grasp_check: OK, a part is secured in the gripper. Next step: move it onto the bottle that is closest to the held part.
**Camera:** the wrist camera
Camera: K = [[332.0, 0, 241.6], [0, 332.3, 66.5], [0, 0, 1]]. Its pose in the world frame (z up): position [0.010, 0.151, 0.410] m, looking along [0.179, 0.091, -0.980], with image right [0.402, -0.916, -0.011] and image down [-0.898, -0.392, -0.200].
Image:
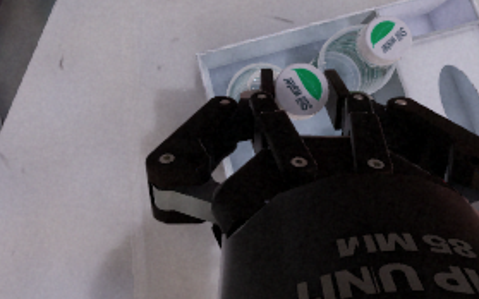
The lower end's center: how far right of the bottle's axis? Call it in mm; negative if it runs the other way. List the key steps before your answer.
Lower end at (298, 93), bottle at (266, 86)
Gap along the axis ≈ 13.3 mm
Pushed straight on, it lands at (295, 95)
Its miss has a component of 28.7 px right
Scale that way ≈ 1.51 px/mm
Offset = 28.7 / 1.51 = 19.0 mm
=> 19.0

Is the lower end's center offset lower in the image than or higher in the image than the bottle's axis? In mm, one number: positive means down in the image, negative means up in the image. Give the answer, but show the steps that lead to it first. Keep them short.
Lower end at (298, 93), bottle at (266, 86)
Gap along the axis ≈ 13.3 mm
Pushed straight on, it lands at (295, 95)
Its miss has a component of 9.1 px down in the image
Scale that way ≈ 1.5 px/mm
Offset = 9.1 / 1.5 = 6.1 mm
=> 6.1

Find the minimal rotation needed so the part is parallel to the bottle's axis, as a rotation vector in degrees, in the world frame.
[1, -2, 0]

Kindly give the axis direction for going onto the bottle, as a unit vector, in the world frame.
[0.00, 0.00, -1.00]

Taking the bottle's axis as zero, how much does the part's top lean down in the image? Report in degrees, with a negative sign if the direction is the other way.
-3

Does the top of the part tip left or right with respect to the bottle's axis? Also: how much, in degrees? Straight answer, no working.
0°

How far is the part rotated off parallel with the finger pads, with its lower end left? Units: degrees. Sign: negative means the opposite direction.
1

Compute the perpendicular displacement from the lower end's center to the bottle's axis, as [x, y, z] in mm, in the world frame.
[-2.1, 19.9, 0.0]
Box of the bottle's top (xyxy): [247, 68, 285, 105]
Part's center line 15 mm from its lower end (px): (301, 89)
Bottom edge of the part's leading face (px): (299, 119)
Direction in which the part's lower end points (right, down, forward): [0.02, 0.24, 0.97]
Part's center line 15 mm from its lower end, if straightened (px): (302, 90)
